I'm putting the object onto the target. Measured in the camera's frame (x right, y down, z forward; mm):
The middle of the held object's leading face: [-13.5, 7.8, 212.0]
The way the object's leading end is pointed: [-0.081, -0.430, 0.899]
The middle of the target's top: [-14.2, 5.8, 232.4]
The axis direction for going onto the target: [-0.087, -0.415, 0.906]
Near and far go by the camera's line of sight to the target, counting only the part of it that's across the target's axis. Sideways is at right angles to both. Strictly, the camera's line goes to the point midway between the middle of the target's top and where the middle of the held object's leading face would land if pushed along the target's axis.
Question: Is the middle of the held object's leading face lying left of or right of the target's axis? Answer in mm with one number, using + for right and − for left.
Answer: -1
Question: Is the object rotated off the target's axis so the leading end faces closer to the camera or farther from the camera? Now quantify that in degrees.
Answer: 0.9° closer
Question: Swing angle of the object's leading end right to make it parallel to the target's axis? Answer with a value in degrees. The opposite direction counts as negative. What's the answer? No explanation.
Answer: -0.4
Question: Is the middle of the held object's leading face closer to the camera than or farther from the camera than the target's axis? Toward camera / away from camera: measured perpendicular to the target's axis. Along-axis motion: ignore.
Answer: Closer
